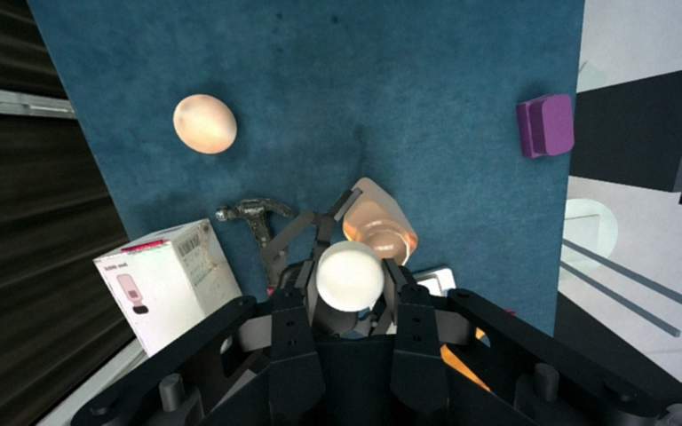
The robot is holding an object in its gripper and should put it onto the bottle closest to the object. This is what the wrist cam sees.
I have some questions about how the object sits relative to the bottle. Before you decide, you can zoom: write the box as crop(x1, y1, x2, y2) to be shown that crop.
crop(250, 180, 460, 390)
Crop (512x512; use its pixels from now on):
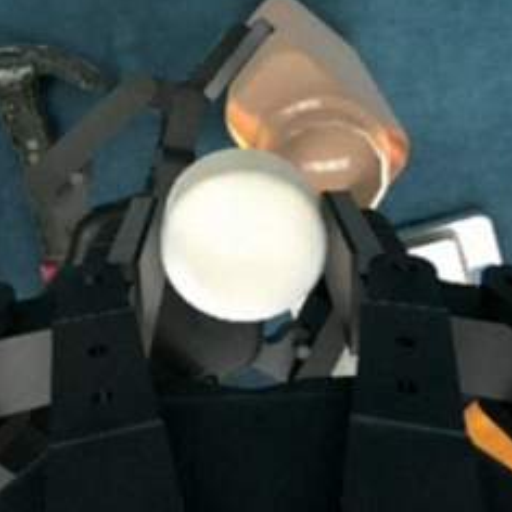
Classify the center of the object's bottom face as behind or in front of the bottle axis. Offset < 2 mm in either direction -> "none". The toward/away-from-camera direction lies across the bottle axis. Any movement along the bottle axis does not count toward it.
none
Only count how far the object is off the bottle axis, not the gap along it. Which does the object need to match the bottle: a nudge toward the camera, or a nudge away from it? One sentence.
It needs a nudge toward the camera.
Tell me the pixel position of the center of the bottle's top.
[326, 176]
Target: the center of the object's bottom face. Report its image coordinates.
[242, 219]
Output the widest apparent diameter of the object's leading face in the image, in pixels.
155
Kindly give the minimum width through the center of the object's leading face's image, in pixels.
139
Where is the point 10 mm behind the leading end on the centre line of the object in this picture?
[243, 239]
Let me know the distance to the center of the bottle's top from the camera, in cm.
18.0 cm
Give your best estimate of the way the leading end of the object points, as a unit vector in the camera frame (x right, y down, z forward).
[0.01, -0.27, 0.96]
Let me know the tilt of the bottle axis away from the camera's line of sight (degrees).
26
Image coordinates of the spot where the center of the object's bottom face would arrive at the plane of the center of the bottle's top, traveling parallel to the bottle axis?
[244, 185]
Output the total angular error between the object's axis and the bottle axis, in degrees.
3
